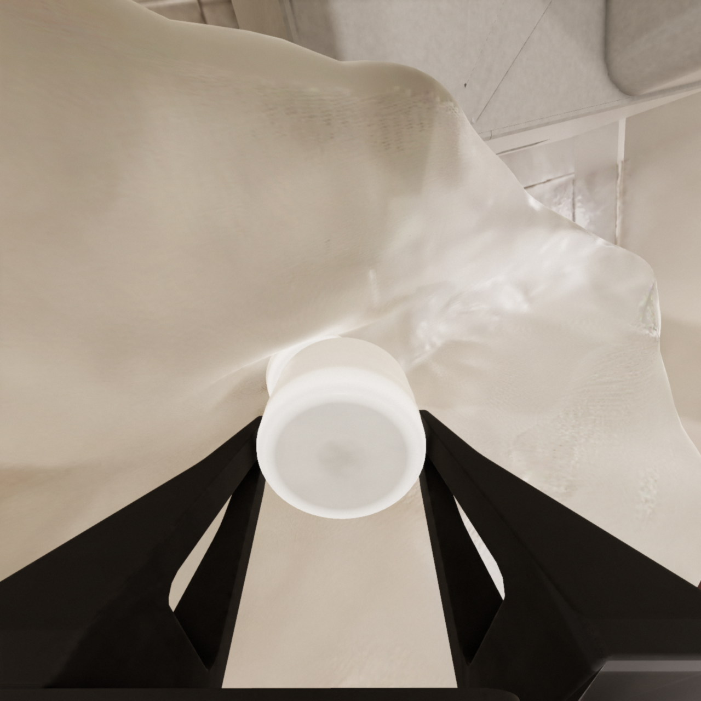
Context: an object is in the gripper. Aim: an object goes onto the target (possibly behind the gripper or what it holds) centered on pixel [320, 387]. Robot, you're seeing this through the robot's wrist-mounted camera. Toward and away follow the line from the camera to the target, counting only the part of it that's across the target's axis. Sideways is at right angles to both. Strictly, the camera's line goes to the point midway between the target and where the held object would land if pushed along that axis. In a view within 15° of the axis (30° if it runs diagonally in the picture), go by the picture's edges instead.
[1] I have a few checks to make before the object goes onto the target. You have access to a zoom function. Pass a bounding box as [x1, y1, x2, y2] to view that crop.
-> [160, 170, 450, 460]
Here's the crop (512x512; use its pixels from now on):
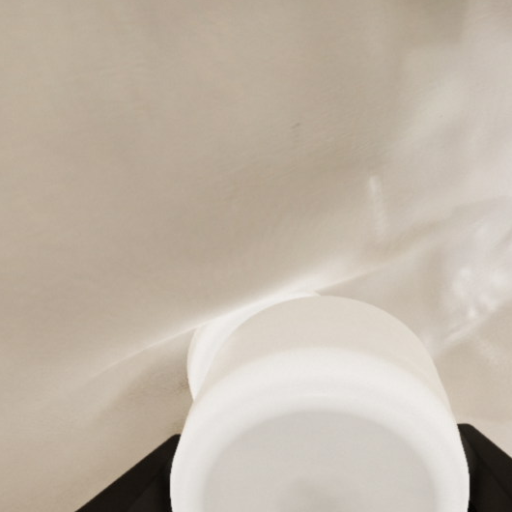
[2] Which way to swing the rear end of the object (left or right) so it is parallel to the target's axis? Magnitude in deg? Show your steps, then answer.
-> Leading end at [323, 407]
30 mm back along its center line: [320, 494]
If it were straight, that would be at [369, 479]
The difference has a component of 50.0 px left
At about 5.69 px/mm, that's 50.0 / 5.69 = 8.8 mm
Its rear end leans asin(8.8 / 30) = 17° that way, so its leading end points right
Final answer: 17 degrees right
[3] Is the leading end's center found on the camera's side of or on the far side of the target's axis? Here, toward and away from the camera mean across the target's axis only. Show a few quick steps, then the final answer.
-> Leading end at [323, 407], target at [283, 383]
Gap along the axis ≈ 39.7 mm
Pushed straight on, it lands at [285, 349]
Its miss has a component of 28.1 px towards the camera
Scale that way ≈ 3.1 px/mm
Offset = 28.1 / 3.1 = 9.1 mm
Final answer: camera's side
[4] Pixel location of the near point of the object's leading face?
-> [268, 307]
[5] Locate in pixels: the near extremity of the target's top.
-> [242, 313]
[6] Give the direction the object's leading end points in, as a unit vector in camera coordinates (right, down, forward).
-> [0.00, -0.37, 0.93]
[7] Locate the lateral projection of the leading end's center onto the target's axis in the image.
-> [319, 449]
